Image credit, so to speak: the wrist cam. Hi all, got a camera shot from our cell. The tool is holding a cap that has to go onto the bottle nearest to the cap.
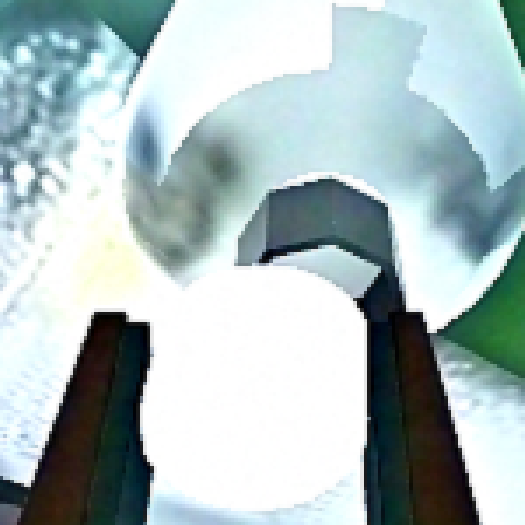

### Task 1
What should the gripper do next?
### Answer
Swing the cap's back end 7 deg nearer to the camera, pivoting on its leading end. Move the cap 8 mm to the right and 4 mm nearer to the camera. Then push it straight on.
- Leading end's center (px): (264, 344)
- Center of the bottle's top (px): (322, 308)
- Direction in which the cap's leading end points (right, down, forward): [0.07, -0.57, 0.82]
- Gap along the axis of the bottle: 3 mm
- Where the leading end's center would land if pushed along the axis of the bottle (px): (264, 332)
